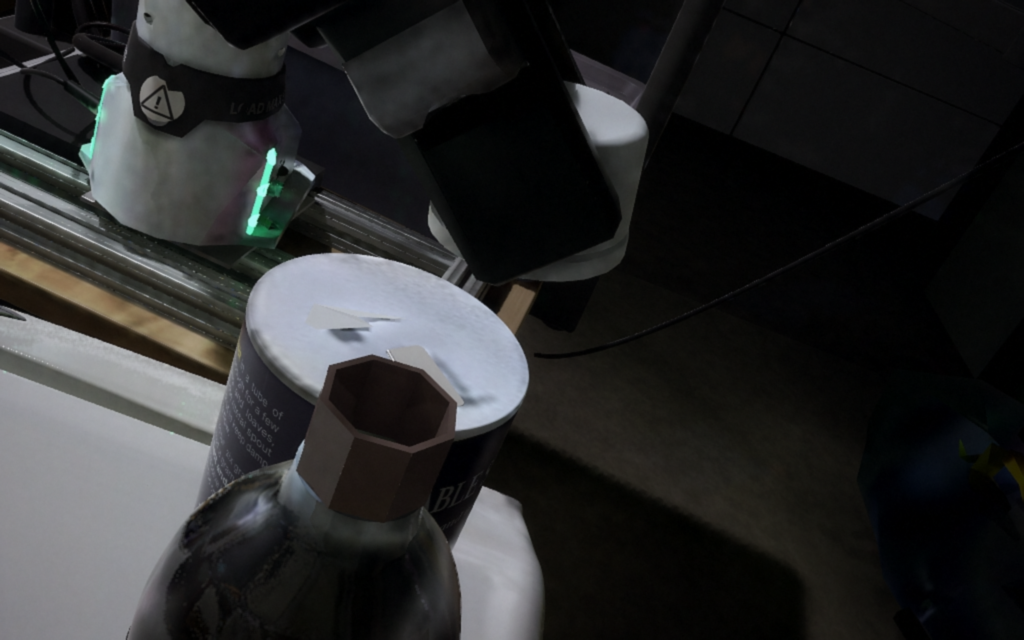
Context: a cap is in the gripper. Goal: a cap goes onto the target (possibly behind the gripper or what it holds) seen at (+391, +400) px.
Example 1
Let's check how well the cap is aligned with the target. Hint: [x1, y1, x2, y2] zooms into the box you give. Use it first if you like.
[230, 0, 750, 520]
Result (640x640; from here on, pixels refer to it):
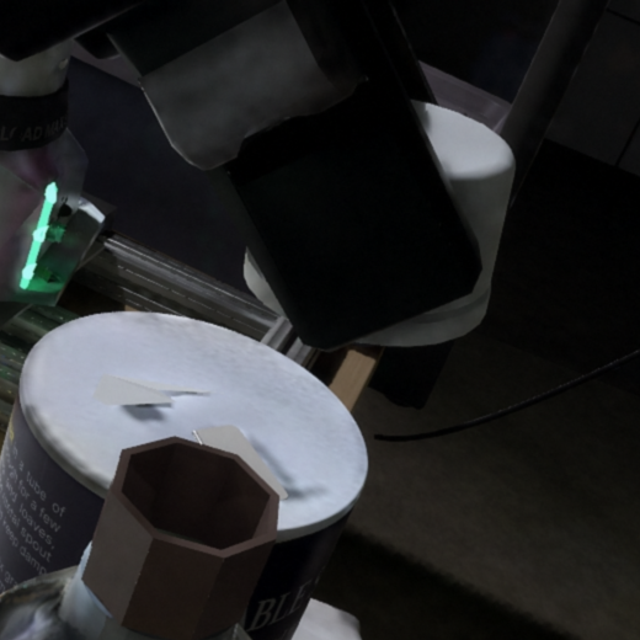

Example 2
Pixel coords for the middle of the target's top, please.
[198, 492]

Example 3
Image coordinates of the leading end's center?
[365, 286]

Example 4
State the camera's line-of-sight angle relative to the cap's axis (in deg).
64.4°

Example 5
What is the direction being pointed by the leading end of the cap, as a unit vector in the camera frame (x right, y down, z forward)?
[-0.15, 0.84, 0.51]

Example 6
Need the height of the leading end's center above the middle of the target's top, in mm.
39 mm

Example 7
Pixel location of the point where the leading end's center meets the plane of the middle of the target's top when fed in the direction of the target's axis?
[267, 516]

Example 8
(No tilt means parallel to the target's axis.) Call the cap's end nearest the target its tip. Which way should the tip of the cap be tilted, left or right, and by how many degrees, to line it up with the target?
Left, 11.6 degrees

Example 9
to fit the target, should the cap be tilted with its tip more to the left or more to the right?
left

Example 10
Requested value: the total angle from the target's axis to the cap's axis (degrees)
11.7°

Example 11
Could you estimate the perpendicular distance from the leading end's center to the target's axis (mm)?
10 mm
